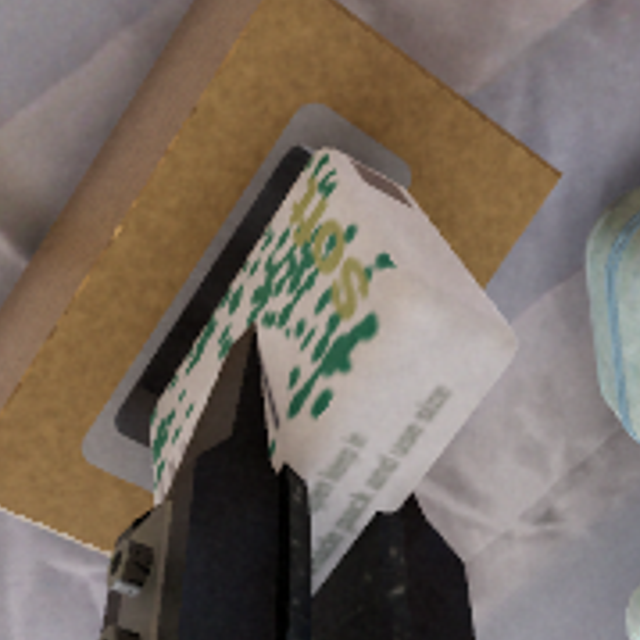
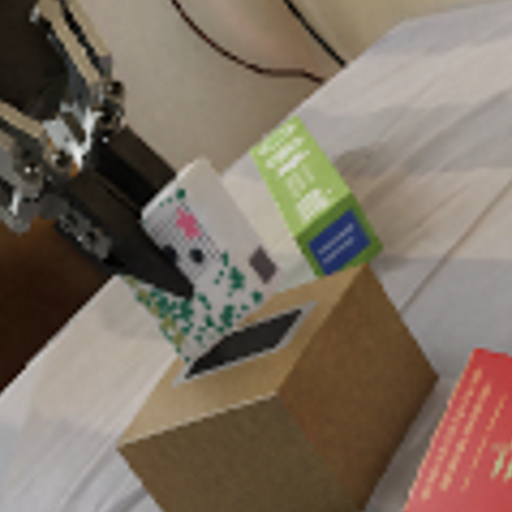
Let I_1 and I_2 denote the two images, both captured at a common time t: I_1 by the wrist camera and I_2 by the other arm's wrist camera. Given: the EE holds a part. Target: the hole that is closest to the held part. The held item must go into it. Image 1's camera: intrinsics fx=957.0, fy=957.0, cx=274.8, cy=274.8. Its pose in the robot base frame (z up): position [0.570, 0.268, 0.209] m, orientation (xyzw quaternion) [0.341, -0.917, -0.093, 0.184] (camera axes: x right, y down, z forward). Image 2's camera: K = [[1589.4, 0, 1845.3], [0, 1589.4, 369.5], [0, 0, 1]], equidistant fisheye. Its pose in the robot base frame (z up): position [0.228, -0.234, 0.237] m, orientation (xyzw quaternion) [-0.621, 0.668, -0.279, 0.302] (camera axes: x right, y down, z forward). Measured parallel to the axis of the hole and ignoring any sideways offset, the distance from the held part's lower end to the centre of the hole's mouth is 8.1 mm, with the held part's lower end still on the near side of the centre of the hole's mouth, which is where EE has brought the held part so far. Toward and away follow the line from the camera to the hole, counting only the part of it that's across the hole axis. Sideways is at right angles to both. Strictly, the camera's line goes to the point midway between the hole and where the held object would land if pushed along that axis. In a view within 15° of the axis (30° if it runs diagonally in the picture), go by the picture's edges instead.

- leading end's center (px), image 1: (272, 306)
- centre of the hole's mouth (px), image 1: (247, 313)
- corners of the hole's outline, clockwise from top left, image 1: (295, 137), (386, 199), (203, 474), (106, 427)
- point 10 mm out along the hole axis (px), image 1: (262, 333)
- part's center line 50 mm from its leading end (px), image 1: (335, 502)
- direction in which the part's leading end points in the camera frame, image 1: [-0.15, -0.44, 0.89]
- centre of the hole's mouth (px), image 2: (241, 343)
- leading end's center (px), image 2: (237, 321)
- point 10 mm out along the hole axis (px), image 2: (226, 320)
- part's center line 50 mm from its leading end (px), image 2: (150, 205)
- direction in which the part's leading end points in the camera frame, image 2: [0.24, 0.71, 0.66]
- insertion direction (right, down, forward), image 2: [0.06, 0.75, 0.66]
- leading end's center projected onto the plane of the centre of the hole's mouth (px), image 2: (249, 340)
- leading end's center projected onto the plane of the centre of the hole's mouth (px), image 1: (259, 291)
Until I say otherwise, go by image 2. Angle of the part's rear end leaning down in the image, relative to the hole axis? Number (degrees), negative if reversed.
+6
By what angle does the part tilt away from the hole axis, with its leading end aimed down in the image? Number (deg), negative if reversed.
-6
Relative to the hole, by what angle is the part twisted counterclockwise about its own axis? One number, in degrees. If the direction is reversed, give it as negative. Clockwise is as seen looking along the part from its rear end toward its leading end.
+5
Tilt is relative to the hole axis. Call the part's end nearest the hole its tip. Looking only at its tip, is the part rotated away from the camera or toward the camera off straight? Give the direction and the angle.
Toward the camera, 9°
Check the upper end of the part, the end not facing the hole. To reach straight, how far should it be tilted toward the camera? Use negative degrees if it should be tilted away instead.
9°
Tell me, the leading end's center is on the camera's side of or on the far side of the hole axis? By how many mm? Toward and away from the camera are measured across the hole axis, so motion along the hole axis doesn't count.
camera's side, 3.3 mm
